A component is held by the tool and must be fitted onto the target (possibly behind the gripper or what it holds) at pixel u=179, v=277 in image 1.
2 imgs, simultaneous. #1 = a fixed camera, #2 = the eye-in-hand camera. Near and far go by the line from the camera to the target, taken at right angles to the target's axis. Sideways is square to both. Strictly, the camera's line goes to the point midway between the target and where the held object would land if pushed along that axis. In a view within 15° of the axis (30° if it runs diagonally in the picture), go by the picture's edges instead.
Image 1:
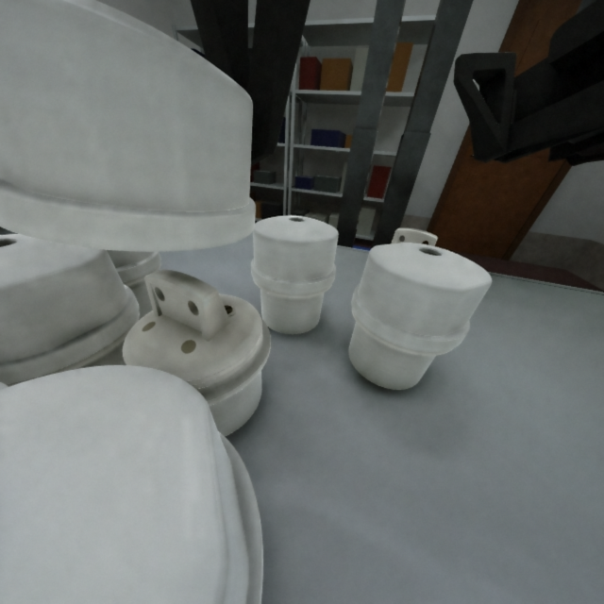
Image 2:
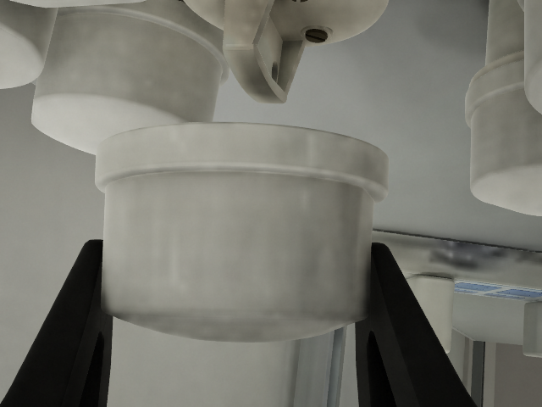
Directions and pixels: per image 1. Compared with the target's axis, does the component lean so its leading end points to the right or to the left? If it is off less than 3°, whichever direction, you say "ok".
left
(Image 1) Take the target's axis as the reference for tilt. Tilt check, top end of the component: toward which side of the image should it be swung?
Left
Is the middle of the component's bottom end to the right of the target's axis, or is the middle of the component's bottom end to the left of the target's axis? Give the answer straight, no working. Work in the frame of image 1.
left
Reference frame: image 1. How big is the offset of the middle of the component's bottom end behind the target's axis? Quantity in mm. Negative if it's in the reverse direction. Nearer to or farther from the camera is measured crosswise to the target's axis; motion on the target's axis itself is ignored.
6
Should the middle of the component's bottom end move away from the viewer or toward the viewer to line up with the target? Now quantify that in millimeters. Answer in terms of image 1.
toward, 6 mm
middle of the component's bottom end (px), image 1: [153, 212]
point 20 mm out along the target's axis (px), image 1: [157, 200]
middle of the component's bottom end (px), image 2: [244, 160]
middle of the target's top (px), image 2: [256, 87]
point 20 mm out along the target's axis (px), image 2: [242, 188]
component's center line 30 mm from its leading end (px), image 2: [237, 333]
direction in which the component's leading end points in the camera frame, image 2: [0.03, -0.99, 0.15]
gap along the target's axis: 16 mm
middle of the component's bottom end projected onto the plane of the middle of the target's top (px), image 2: [255, 74]
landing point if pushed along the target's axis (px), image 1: [170, 270]
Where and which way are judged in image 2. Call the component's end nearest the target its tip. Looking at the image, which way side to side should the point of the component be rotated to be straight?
Right
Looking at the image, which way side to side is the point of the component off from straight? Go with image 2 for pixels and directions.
Left
